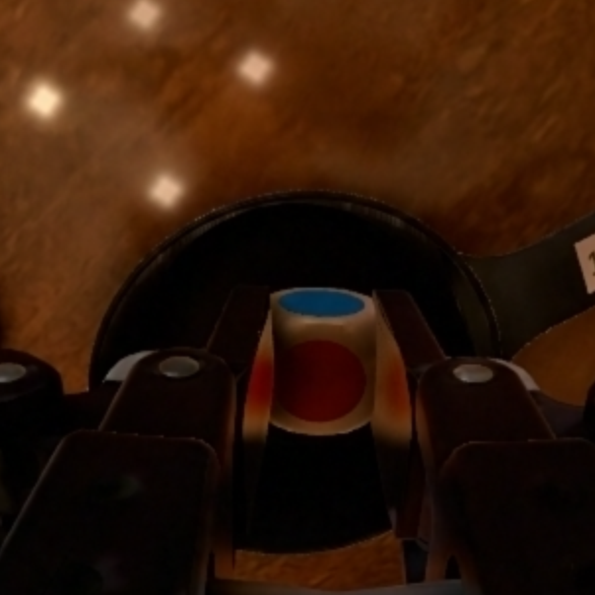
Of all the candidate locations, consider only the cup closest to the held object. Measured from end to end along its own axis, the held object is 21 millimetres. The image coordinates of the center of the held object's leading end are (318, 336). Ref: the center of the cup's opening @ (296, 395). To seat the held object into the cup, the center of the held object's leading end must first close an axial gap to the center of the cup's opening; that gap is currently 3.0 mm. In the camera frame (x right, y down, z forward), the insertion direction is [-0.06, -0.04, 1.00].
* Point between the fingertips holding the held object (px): (319, 341)
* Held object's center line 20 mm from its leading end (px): (318, 379)
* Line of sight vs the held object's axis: 20.7°
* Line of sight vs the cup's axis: 23.5°
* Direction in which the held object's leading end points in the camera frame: [0.04, -0.09, 1.00]
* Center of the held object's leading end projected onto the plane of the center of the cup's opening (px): (317, 332)

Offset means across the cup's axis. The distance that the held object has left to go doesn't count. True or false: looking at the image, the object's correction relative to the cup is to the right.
False

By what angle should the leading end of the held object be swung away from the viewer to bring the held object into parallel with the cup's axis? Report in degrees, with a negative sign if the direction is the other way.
1.5

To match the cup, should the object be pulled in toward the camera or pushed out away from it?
Pushed out

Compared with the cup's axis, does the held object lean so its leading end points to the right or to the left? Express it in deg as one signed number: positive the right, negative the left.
5.8
